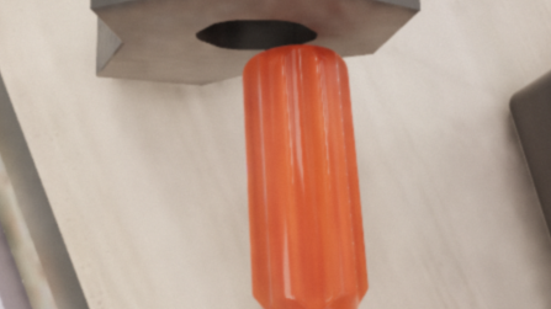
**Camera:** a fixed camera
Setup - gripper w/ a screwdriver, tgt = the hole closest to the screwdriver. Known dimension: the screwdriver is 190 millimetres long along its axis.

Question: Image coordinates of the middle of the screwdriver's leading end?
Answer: (293, 57)
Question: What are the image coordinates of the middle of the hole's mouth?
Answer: (257, 36)
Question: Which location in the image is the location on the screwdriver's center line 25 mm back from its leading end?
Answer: (299, 144)
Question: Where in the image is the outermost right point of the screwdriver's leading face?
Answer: (339, 54)
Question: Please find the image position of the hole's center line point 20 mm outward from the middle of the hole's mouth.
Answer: (257, 107)
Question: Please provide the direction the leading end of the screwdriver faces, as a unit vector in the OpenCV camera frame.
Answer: [-0.06, -0.97, 0.24]
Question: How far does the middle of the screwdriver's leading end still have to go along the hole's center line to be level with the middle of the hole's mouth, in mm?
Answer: 5 mm
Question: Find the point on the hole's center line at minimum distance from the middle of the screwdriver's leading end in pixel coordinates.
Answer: (257, 55)
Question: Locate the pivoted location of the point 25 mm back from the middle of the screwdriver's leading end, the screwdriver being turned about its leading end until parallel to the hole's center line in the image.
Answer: (295, 146)
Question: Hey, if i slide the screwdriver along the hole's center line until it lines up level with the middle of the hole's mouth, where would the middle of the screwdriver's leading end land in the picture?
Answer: (293, 38)
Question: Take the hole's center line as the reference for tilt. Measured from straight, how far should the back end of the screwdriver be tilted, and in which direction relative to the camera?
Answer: 6°, away from the camera
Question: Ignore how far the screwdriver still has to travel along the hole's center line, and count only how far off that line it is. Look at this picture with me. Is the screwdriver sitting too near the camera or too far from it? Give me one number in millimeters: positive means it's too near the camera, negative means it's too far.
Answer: -2 mm
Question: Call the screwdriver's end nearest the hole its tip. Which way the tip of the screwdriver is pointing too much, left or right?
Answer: It points too much to the left.
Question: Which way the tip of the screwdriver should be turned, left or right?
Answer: It should be turned to the right.
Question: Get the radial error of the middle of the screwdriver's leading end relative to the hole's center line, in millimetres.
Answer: 10
